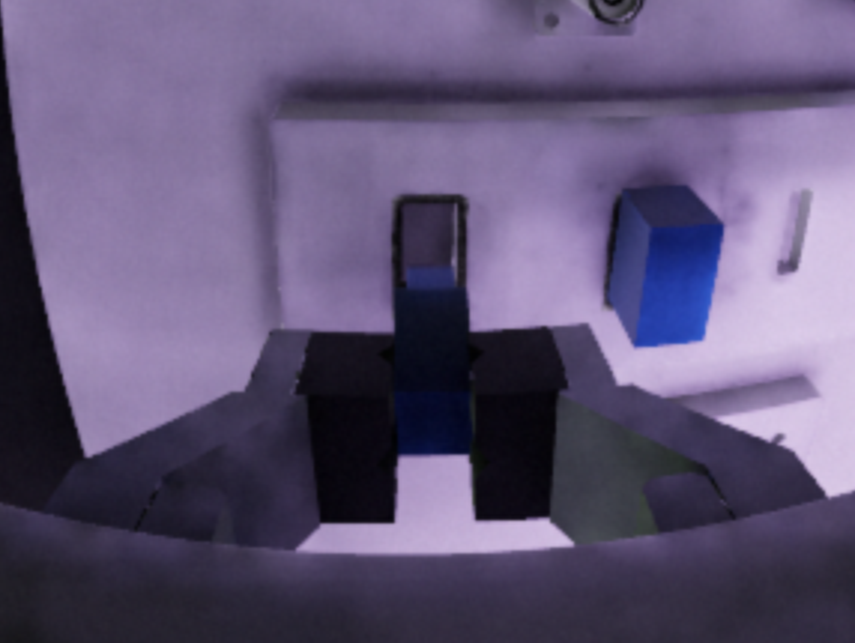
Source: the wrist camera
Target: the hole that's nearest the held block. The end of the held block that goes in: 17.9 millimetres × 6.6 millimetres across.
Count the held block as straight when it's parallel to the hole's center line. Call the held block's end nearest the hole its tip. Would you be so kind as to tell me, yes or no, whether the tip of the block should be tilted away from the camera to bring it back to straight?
No
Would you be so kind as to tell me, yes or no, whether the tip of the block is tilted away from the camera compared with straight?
Yes
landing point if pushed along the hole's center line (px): [428, 263]
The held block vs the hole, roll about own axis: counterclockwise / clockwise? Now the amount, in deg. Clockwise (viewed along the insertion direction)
counterclockwise, 3°
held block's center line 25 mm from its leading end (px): [436, 421]
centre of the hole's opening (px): [429, 260]
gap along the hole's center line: 16.5 mm
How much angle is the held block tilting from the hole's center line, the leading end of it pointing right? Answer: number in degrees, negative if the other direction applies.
1
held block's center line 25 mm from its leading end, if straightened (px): [441, 432]
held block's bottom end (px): [432, 318]
